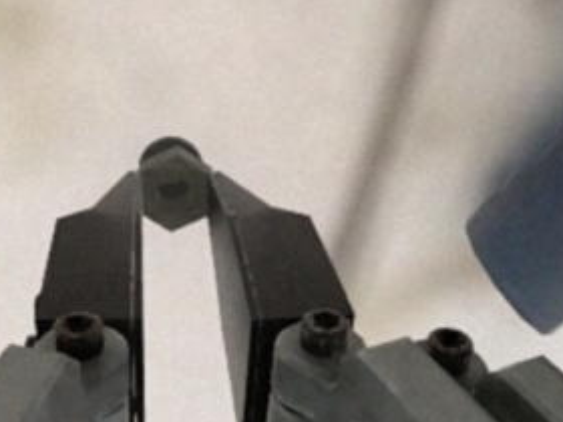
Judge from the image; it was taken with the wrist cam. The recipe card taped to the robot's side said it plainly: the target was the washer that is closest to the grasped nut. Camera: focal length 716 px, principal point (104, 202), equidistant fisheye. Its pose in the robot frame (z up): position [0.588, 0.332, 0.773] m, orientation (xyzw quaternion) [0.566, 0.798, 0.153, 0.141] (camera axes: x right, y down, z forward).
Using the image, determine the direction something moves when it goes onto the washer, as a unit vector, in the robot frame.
[0.00, 0.00, -1.00]

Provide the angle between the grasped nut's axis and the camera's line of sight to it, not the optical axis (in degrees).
24°

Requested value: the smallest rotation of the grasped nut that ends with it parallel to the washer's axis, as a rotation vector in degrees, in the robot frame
[1, -1, 0]

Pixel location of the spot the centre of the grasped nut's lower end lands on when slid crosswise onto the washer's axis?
(171, 175)

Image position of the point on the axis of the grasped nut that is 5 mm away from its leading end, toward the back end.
(174, 193)

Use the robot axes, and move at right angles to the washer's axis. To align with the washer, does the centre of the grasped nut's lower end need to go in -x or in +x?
-x

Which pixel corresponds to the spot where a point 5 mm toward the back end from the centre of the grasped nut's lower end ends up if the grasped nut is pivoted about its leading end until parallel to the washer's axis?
(174, 192)

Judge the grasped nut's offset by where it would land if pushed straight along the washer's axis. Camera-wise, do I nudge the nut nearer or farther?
nearer

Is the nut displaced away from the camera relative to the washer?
Yes

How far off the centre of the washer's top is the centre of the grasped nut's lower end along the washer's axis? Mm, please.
1.8 mm

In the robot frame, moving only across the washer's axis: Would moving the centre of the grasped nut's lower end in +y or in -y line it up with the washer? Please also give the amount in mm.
-y, 0.9 mm

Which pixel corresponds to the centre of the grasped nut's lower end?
(173, 182)

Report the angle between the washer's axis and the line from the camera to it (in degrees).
21°

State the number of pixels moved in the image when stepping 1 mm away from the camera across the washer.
4.7

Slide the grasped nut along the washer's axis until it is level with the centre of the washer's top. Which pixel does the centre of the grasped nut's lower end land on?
(173, 179)

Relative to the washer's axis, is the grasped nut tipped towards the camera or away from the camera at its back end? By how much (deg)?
Away, 2°

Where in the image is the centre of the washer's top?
(171, 172)
